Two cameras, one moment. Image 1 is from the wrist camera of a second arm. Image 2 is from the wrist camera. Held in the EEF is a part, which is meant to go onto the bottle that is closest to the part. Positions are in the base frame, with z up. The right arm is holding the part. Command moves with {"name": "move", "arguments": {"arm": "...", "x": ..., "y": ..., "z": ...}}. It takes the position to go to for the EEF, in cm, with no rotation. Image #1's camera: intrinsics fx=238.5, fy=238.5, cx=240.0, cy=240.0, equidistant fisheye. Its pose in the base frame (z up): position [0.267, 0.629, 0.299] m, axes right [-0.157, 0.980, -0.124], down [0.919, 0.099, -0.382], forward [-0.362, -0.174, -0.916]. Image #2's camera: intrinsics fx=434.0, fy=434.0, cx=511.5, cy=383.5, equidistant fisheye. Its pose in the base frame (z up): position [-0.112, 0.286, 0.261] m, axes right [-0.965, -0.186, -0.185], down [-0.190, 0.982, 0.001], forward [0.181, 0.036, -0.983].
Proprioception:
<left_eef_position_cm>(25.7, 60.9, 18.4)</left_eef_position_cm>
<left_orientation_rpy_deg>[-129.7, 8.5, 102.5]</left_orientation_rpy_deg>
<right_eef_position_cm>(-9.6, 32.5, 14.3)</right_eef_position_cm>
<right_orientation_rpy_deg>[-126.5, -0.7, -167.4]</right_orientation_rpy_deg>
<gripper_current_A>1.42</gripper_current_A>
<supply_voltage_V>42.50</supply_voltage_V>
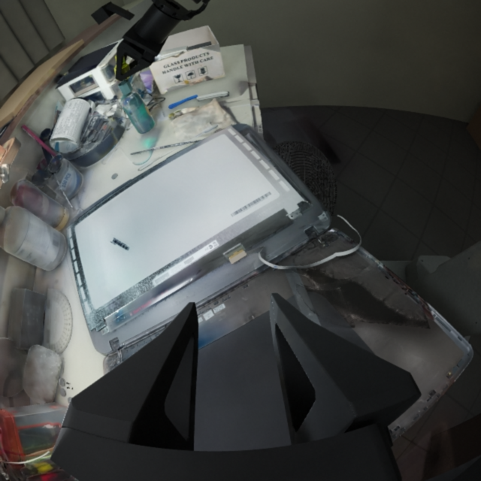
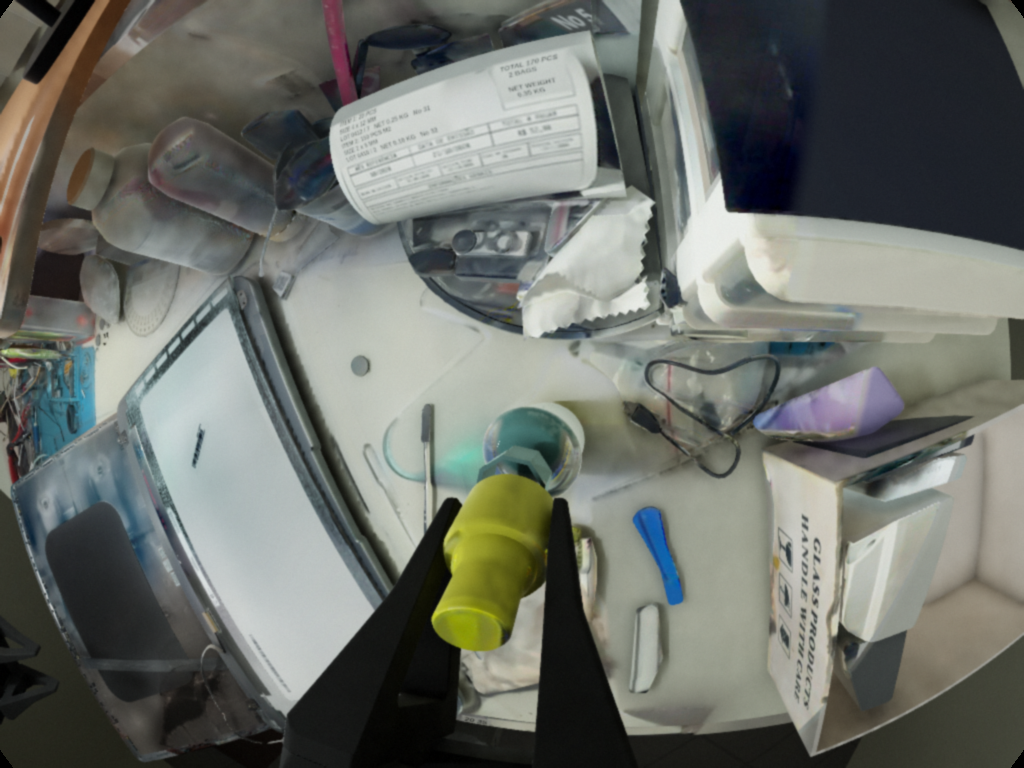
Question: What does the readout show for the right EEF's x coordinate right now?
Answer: -9.6 cm
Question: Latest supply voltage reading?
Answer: 42.50 V
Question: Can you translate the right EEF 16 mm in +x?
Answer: {"name": "move", "arguments": {"arm": "right", "x": -8.0, "y": 32.5, "z": 14.3}}
